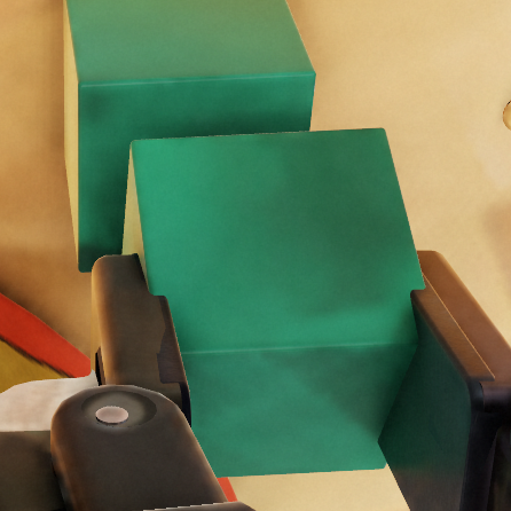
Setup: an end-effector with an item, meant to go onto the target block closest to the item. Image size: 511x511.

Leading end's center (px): (243, 209)
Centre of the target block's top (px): (192, 178)
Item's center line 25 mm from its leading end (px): (274, 385)
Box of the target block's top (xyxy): [76, 71, 318, 275]
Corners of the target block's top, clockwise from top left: (76, 82), (318, 71), (296, 265), (77, 275)
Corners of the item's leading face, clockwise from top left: (130, 137), (386, 125), (342, 271), (118, 282)
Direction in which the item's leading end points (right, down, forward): [-0.04, -0.83, 0.56]
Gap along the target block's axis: 9 mm
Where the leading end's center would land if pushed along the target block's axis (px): (231, 168)
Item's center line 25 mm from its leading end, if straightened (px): (280, 338)
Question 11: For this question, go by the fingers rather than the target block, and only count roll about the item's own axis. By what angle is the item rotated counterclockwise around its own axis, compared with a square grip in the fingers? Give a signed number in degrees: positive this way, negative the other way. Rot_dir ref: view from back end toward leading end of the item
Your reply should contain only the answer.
0.4
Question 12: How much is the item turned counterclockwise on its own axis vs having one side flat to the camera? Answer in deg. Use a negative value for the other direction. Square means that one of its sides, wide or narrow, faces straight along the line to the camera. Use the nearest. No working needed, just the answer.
-12.3
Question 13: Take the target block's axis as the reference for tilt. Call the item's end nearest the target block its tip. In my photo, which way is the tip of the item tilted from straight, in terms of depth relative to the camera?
Toward the camera
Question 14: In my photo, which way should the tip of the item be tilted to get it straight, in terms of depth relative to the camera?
Away from the camera
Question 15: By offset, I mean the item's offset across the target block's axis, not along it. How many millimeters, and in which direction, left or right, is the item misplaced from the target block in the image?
5 mm, right
